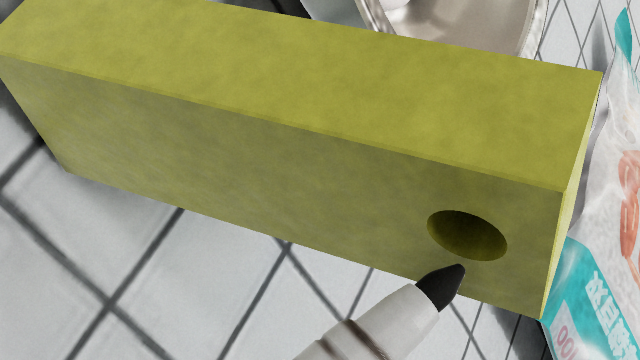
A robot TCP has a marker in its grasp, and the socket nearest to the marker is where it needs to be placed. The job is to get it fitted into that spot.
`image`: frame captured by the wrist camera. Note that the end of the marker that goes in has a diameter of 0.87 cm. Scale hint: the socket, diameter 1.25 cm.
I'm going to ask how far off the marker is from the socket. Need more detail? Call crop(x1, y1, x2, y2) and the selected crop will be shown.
crop(330, 140, 550, 360)
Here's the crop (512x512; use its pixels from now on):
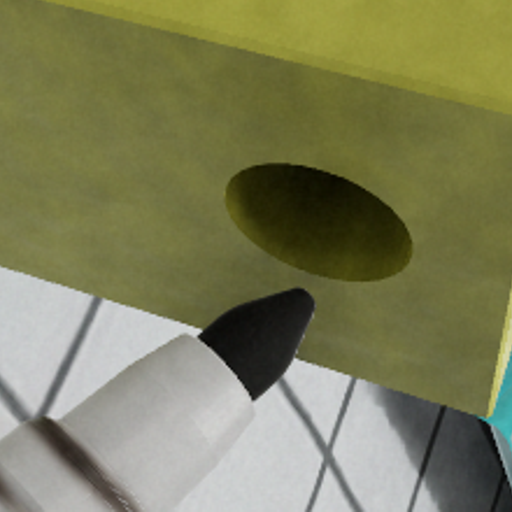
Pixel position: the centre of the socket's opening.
(316, 224)
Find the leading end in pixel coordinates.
(308, 295)
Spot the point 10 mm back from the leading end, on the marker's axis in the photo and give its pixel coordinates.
(194, 395)
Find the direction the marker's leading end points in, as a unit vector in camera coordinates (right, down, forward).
[0.76, -0.60, 0.23]
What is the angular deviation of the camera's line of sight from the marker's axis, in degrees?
73
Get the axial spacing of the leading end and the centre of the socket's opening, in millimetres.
3.9
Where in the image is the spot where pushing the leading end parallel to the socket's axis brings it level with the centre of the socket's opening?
(327, 247)
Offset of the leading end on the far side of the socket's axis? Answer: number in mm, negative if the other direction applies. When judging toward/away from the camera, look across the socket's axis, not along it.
+2.2
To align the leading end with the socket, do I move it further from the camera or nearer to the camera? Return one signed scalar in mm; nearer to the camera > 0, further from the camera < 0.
+2.2
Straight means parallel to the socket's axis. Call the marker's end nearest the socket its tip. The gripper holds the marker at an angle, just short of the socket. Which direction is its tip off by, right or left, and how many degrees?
Right, 26 degrees
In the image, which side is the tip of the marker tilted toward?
Right
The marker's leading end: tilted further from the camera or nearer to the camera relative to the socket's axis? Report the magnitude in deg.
10 degrees nearer
